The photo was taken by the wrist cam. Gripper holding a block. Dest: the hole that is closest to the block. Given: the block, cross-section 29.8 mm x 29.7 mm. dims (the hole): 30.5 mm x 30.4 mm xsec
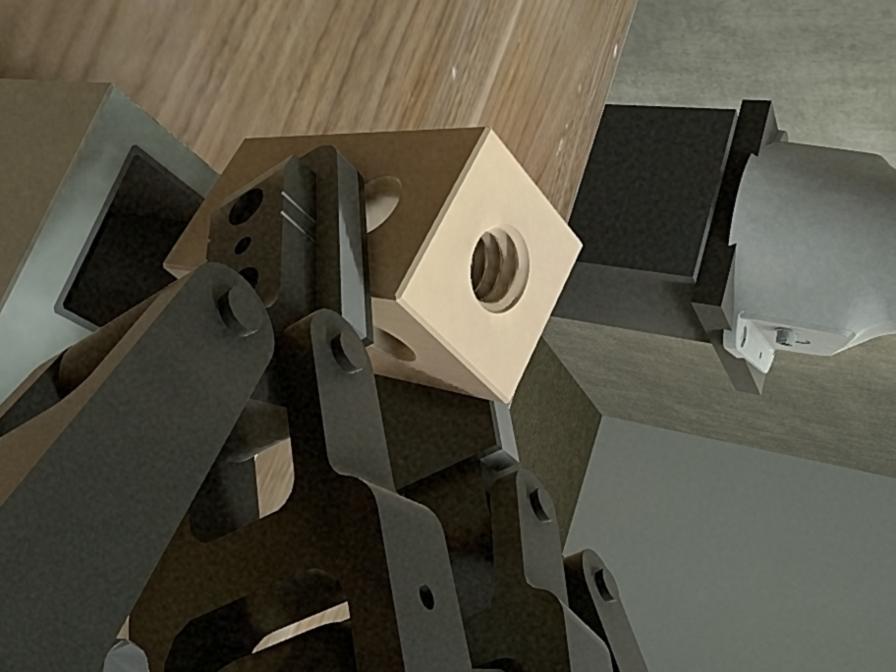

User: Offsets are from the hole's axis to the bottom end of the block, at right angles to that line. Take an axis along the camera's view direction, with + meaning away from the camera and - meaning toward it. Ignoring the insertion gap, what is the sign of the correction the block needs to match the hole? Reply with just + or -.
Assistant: -

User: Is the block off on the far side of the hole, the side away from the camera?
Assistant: Yes

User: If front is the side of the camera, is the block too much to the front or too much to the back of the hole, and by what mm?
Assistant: Too much to the back, 12.9 mm.

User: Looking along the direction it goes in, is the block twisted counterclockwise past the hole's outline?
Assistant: No.

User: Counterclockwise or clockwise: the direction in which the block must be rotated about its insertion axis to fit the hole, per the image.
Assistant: counterclockwise

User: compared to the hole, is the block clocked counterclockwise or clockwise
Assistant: clockwise

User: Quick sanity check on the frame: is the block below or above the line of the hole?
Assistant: Above

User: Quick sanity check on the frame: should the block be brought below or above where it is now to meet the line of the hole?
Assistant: Below

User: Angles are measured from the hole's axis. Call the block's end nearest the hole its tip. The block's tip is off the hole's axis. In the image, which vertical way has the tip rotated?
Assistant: Down

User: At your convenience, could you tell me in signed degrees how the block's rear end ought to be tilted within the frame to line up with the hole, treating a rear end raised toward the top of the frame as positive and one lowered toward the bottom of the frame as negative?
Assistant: -2°

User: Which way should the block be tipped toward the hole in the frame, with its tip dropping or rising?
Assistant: rising

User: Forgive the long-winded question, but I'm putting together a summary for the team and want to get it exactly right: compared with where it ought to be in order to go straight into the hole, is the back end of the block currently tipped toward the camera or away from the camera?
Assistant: Toward

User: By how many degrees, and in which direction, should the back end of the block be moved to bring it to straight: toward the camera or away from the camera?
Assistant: 14°, away from the camera

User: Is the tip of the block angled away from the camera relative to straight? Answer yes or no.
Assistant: yes
